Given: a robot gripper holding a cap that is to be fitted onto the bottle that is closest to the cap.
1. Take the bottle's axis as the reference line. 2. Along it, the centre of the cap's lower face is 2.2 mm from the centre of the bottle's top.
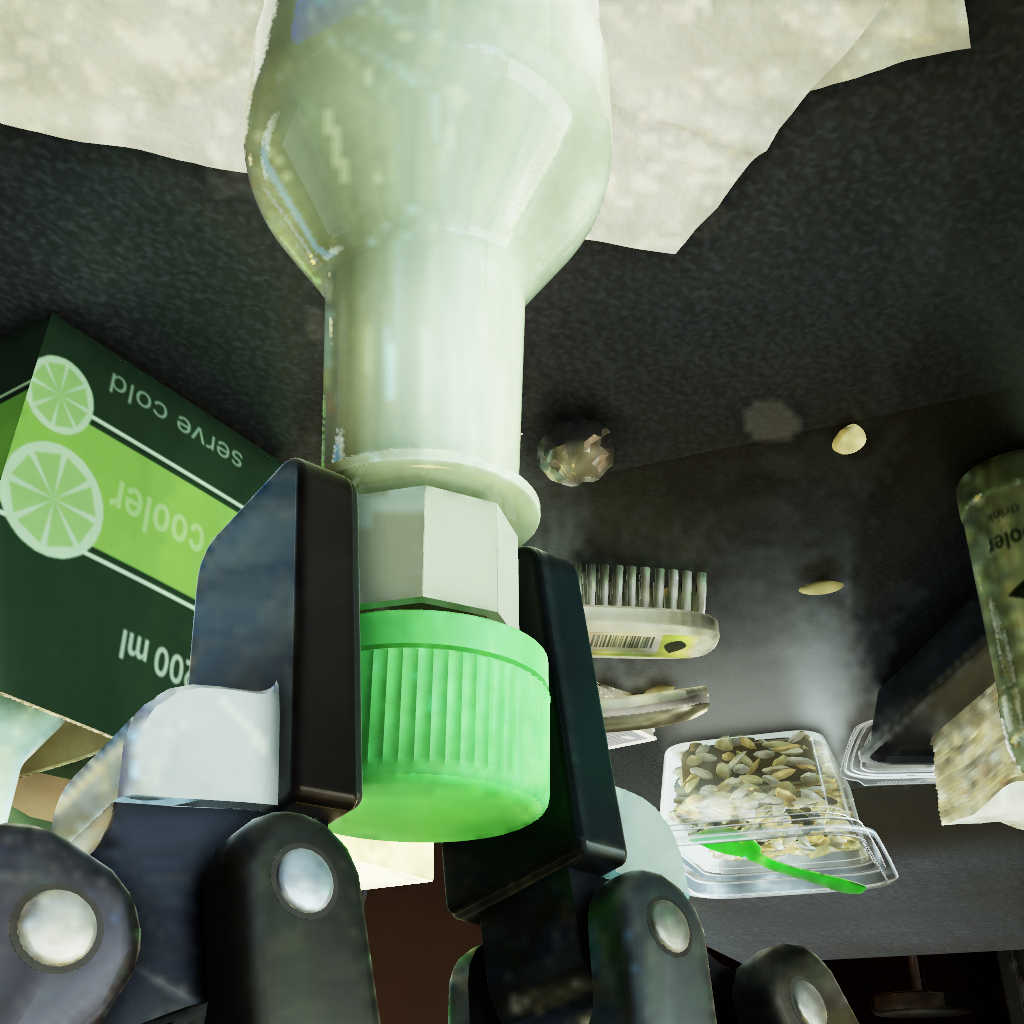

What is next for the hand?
It's lined up and straight, so guide it straight on.

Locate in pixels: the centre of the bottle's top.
(417, 638)

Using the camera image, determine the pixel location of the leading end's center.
(420, 660)

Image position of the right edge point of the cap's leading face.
(547, 664)

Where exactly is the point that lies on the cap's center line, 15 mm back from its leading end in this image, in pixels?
(414, 806)

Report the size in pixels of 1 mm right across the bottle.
9.8

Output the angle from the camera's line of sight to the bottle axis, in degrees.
68°

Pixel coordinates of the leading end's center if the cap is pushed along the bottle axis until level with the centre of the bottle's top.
(421, 640)
